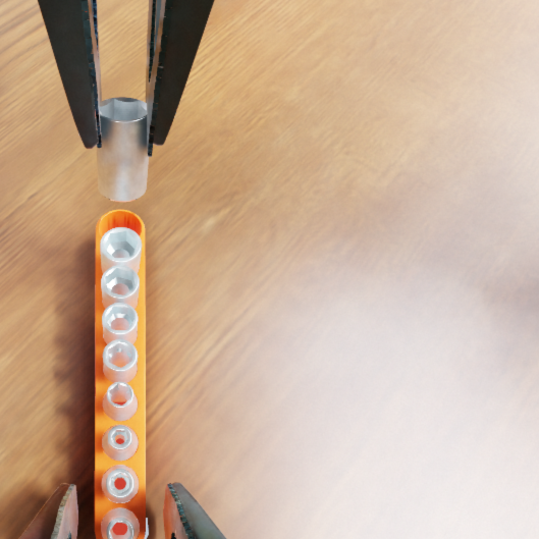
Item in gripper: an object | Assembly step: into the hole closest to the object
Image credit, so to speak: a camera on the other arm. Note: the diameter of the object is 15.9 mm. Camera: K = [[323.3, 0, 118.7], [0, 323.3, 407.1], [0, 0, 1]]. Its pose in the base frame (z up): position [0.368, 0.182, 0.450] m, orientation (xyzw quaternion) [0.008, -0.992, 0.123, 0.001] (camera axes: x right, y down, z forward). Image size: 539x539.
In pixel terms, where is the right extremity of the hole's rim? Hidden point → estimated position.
(141, 228)
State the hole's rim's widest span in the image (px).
42
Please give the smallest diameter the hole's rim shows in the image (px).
35
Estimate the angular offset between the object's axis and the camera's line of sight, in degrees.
63
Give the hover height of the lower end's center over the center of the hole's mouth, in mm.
16.7
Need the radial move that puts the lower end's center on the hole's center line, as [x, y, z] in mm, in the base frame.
[0.5, -0.3, 0.0]
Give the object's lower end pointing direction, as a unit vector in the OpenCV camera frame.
[-0.02, 0.48, 0.88]
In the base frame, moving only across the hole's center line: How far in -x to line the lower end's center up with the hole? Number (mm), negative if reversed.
-0.5
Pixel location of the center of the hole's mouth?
(120, 228)
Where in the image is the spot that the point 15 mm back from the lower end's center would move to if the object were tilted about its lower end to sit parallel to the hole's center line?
(122, 141)
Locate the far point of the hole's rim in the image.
(120, 210)
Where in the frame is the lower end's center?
(122, 188)
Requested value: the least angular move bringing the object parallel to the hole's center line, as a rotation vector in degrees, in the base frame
[-14, 0, 0]
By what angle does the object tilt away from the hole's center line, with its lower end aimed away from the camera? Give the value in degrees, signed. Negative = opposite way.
-14
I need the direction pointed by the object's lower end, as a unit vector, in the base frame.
[0.01, 0.25, -0.97]
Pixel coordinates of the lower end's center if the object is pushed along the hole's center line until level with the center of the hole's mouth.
(121, 228)
